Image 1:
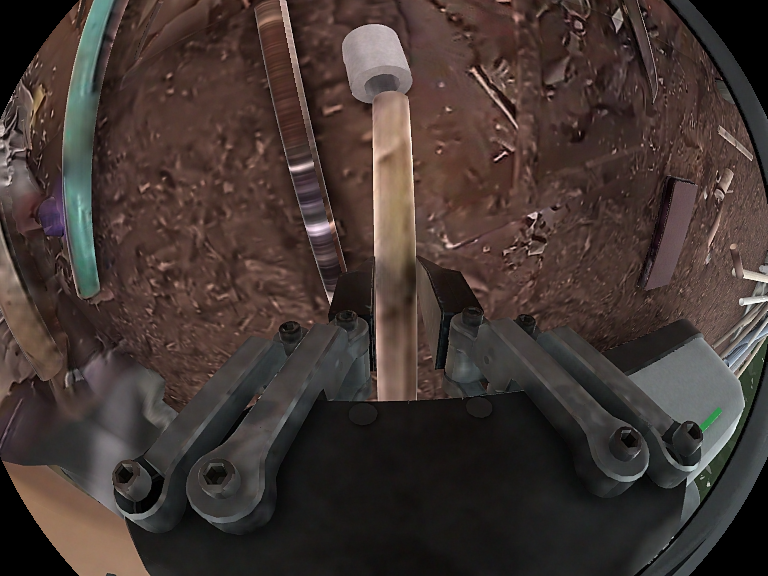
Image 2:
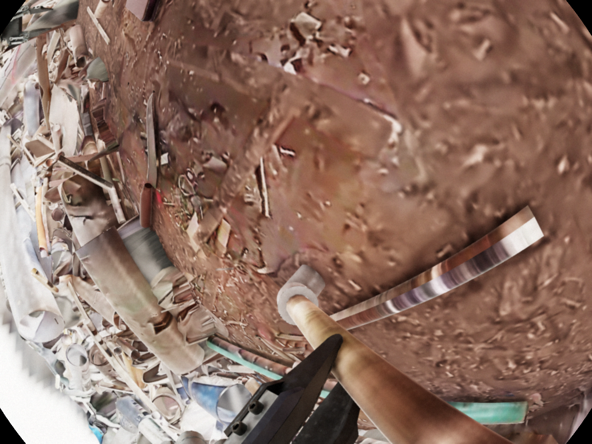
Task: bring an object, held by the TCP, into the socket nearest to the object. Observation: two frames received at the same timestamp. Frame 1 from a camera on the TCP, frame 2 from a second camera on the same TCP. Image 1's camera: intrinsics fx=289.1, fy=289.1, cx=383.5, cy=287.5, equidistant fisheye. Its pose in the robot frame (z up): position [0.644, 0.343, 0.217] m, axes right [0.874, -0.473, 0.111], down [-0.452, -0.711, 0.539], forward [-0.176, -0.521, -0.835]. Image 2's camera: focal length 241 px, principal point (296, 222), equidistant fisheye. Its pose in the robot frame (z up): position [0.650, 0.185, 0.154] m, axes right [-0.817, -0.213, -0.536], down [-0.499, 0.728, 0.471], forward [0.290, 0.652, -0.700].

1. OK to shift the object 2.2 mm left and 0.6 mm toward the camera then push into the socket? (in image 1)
No. Tilt the object's rear end 10° right, pivoting on its leading end. Then make that move, and slide it straight in.
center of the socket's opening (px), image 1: (382, 85)
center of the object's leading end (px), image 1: (390, 101)
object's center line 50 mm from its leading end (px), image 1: (393, 189)
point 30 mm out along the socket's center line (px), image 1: (393, 130)
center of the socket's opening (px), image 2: (298, 305)
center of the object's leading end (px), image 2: (298, 306)
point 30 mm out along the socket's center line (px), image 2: (303, 313)
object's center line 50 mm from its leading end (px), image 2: (319, 329)
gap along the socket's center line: 11.3 mm
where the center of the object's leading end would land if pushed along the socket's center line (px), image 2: (296, 303)
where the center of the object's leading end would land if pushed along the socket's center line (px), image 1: (386, 85)

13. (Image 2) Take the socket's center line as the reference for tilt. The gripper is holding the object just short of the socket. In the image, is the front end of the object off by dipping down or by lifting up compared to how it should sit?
up
